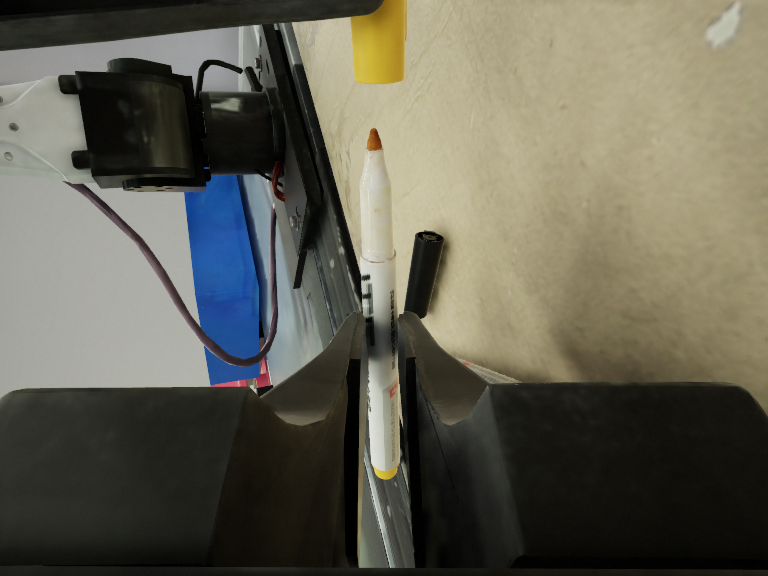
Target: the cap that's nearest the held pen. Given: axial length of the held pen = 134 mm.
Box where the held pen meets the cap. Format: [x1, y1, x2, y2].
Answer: [210, 0, 450, 240]
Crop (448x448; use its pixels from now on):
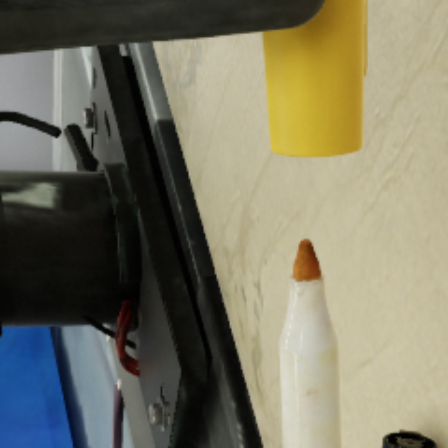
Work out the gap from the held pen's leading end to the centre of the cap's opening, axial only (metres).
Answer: 0.010 m
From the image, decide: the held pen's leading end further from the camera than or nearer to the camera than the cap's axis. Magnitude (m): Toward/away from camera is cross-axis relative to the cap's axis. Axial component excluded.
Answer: 0.000 m
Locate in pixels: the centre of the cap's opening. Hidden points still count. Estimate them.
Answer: (316, 148)
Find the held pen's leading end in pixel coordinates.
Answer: (305, 239)
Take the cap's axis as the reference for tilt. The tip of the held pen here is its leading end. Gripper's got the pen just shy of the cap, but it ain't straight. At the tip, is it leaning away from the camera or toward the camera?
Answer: Toward
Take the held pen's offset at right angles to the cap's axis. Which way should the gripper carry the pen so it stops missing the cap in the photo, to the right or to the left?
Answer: It should carry it to the right.
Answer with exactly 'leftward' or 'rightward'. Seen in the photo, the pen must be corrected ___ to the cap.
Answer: rightward
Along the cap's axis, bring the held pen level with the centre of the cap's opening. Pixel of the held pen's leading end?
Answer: (301, 149)
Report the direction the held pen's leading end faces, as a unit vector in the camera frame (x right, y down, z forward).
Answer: [-0.02, -0.80, -0.60]
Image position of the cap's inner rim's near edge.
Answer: (317, 156)
